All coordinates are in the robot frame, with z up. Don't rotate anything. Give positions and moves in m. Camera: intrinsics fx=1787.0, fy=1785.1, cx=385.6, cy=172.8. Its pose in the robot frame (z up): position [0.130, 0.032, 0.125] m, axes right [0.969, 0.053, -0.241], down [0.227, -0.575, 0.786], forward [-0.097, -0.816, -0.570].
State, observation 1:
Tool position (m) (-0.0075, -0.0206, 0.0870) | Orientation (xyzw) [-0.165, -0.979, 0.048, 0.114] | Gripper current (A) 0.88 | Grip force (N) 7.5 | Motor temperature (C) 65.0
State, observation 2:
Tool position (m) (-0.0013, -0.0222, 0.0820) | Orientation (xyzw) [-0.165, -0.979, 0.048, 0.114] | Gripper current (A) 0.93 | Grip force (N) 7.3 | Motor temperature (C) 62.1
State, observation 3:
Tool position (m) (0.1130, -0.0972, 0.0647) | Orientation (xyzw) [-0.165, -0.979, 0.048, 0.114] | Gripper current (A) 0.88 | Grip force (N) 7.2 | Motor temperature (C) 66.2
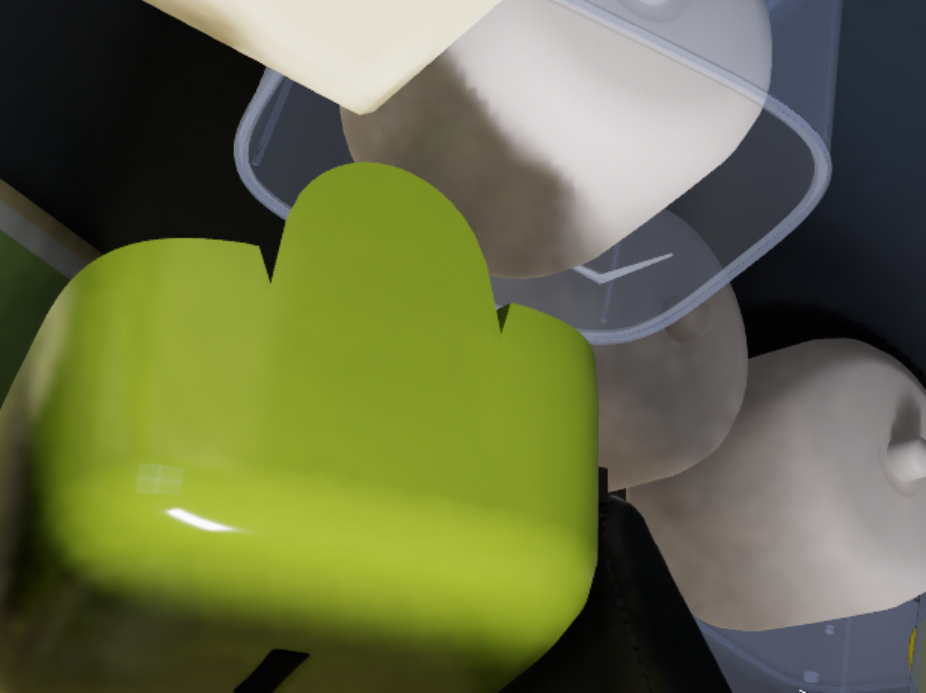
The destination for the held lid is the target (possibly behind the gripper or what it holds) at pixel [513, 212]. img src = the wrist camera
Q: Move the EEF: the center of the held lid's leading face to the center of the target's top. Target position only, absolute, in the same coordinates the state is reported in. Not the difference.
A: (0.1294, -0.0978, 0.0487)
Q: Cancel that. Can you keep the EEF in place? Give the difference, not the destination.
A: (0.0000, 0.0000, 0.0000)
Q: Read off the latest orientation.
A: [-0.165, -0.979, 0.048, 0.114]
